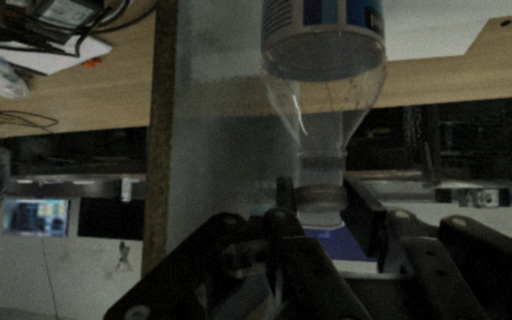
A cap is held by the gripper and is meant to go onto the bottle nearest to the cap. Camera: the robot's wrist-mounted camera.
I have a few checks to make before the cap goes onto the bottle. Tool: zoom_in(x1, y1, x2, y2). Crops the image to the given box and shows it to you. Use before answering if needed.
zoom_in(280, 130, 380, 230)
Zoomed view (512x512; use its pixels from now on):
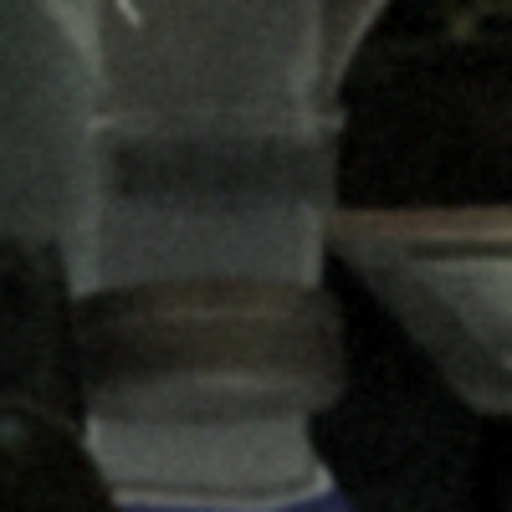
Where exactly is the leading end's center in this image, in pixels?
(197,307)
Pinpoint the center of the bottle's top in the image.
(213,205)
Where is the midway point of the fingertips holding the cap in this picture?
(183,329)
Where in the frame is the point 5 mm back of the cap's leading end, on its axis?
(200,359)
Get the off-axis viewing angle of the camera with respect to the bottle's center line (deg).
84 degrees
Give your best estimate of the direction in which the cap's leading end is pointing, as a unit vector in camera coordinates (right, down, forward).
[-0.01, -0.96, 0.29]
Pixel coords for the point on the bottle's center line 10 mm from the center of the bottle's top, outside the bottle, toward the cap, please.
(214,304)
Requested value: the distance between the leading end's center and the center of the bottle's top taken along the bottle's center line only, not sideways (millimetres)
10.8 mm
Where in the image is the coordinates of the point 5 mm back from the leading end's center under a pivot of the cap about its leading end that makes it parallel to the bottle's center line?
(197,360)
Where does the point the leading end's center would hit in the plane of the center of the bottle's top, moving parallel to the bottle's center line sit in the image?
(196,195)
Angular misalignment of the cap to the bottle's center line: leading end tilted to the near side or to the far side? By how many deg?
far side, 9 degrees
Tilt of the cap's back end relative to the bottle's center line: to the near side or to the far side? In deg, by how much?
near side, 9 degrees
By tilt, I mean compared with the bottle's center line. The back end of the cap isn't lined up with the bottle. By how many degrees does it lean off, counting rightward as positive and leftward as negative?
+3°
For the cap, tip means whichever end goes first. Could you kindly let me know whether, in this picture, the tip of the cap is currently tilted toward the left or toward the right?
The tip is tilted toward the left.
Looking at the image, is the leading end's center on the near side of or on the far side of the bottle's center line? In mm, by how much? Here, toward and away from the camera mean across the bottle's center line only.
Unclear from this view: somewhere between 23.0 mm to the near side and 1.0 mm to the near side. I'd look again from closer, or from another side.
